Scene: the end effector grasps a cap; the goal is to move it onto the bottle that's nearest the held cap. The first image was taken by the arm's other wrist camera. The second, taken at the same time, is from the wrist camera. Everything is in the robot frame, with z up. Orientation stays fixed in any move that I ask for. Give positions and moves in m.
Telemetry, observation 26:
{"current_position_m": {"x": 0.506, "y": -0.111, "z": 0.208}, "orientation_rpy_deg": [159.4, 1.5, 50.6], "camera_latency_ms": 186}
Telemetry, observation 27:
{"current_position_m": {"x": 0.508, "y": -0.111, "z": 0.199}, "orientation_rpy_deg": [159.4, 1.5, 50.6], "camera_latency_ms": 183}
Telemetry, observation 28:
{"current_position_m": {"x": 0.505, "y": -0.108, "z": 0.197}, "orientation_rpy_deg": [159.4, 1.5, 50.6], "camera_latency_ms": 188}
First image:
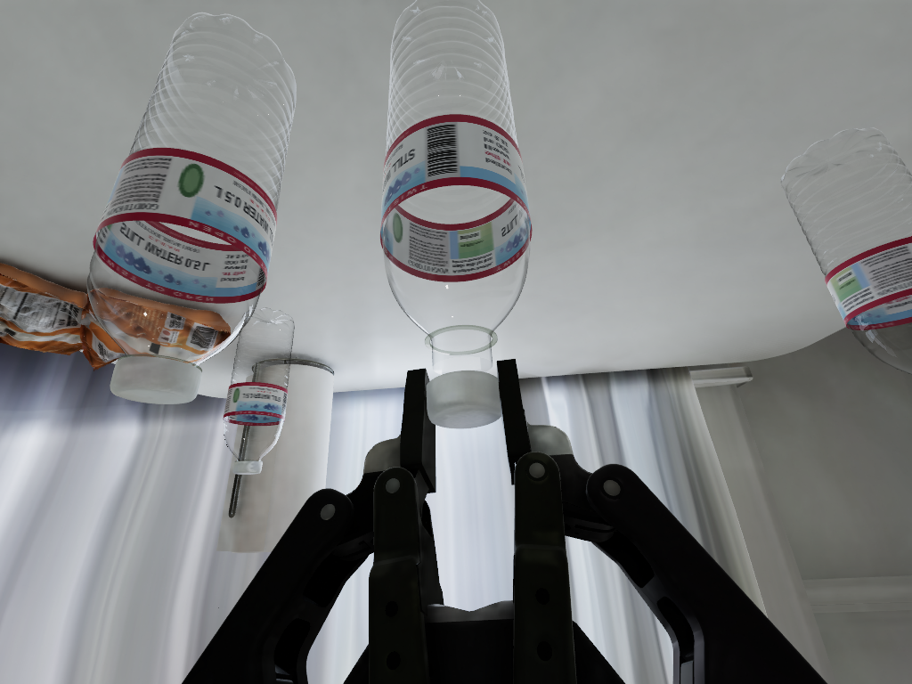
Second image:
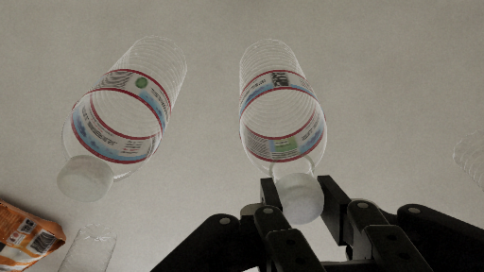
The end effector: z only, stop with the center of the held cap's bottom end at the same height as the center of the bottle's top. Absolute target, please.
{"x": 0.505, "y": -0.108, "z": 0.190}

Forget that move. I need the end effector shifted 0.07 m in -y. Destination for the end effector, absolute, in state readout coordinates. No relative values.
{"x": 0.505, "y": -0.178, "z": 0.197}

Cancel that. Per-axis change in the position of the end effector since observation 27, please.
{"x": -0.003, "y": 0.003, "z": -0.002}
